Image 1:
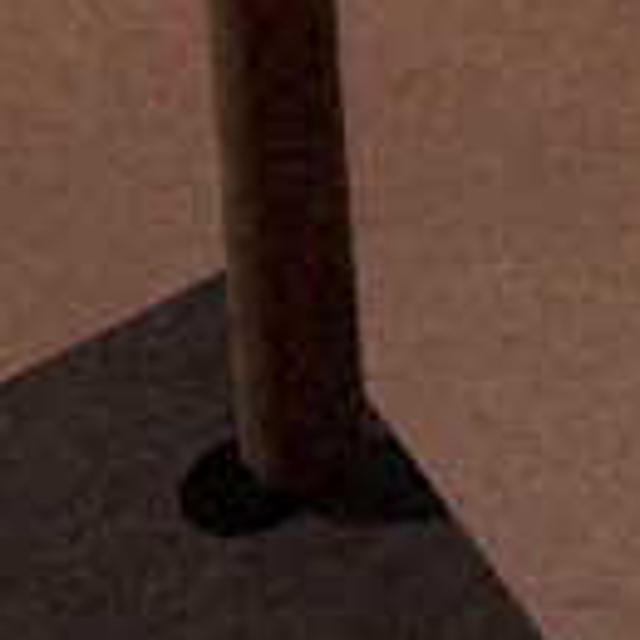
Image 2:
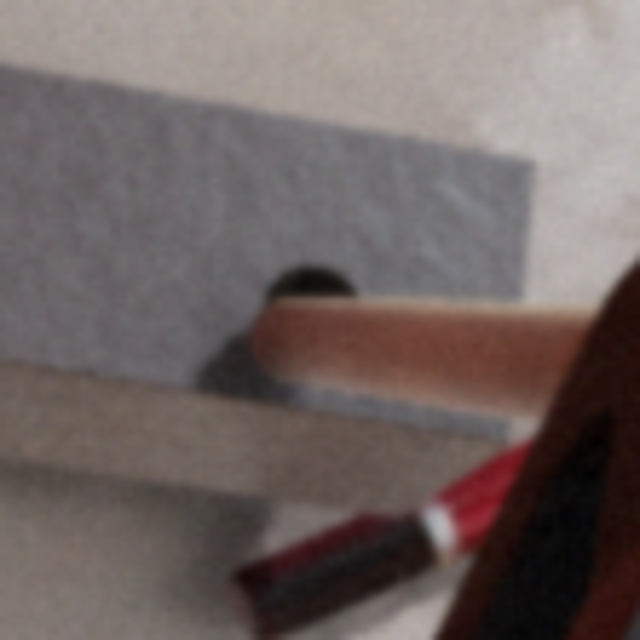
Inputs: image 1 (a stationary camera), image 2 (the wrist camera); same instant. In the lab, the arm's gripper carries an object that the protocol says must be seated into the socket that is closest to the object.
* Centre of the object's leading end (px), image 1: (305, 466)
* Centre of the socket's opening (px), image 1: (252, 483)
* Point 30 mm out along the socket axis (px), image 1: (104, 100)
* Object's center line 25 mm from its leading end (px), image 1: (277, 100)
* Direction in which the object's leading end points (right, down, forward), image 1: [0.07, 0.84, 0.54]
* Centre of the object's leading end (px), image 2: (287, 338)
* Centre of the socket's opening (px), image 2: (313, 314)
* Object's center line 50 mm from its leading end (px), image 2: (443, 354)
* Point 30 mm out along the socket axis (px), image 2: (398, 223)
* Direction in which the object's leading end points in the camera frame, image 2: [-0.26, 0.08, 0.96]
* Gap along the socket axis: 1.2 mm
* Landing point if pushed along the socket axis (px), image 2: (284, 342)
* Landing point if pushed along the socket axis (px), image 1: (311, 481)
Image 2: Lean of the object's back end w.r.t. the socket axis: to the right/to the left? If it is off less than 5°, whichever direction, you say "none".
none
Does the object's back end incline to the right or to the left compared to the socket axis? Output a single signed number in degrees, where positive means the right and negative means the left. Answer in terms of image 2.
0.8
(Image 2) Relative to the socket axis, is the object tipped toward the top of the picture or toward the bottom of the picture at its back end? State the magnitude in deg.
Down, 14.3°
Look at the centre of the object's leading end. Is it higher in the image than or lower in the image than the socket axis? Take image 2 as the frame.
Lower
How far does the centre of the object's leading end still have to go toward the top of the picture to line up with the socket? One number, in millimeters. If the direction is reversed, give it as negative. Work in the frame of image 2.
2.6
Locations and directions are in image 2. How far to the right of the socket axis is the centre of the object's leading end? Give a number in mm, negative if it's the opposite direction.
-2.5
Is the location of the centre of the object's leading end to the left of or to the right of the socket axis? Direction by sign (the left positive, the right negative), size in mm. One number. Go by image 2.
2.5
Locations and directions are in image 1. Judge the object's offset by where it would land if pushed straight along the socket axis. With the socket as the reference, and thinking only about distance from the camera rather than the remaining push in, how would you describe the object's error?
Closer to the camera than the target
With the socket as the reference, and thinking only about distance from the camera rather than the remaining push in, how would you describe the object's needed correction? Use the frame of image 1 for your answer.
Further from the camera
